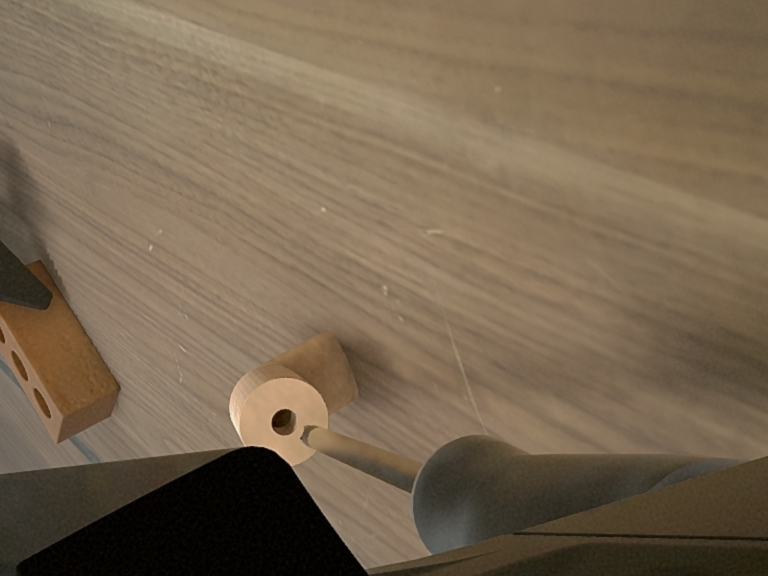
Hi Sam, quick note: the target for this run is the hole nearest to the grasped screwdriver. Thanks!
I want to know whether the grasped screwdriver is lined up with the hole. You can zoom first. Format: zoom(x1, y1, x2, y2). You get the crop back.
zoom(240, 360, 340, 460)
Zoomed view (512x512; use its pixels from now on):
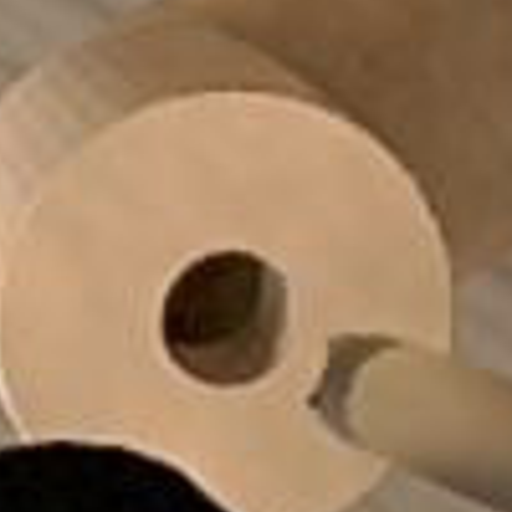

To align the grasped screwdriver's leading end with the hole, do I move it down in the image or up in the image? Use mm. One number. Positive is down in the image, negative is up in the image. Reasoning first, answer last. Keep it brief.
Leading end at (340,378), hole at (228,319)
Gap along the axis ≈ 6.0 mm
Pushed straight in, it lands at (323,359)
Its miss has a component of 45.0 px down in the image
Scale that way ≈ 16.68 px/mm
Offset = 45.0 / 16.68 = 2.7 mm
Final answer: -2.7

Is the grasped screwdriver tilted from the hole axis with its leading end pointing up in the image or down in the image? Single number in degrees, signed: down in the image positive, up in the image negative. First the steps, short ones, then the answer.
Leading end at (340,378)
20 mm back along its center line: (437,417)
If it were straight, that would be at (405,448)
The difference has a component of 28.3 px up in the image
At about 18.36 px/mm, that's 28.3 / 18.36 = 1.5 mm
Its back end leans asin(1.5 / 20) = 4° that way, so its leading end points down in the image
Final answer: 4

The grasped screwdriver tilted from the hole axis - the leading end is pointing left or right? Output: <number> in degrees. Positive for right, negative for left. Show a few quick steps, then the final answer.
Leading end at (340,378)
20 mm back along its center line: (437,417)
If it were straight, that would be at (405,448)
The difference has a component of 33.0 px right
At about 18.19 px/mm, that's 33.0 / 18.19 = 1.8 mm
Its back end leans asin(1.8 / 20) = 5° that way, so its leading end points left
Final answer: -5

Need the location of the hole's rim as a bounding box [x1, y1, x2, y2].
[160, 250, 296, 387]

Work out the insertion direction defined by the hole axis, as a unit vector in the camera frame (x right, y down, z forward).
[-0.26, -0.02, 0.96]

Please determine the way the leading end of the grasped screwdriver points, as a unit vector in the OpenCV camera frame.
[-0.35, 0.05, 0.94]

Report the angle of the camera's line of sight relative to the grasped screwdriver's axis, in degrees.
16°
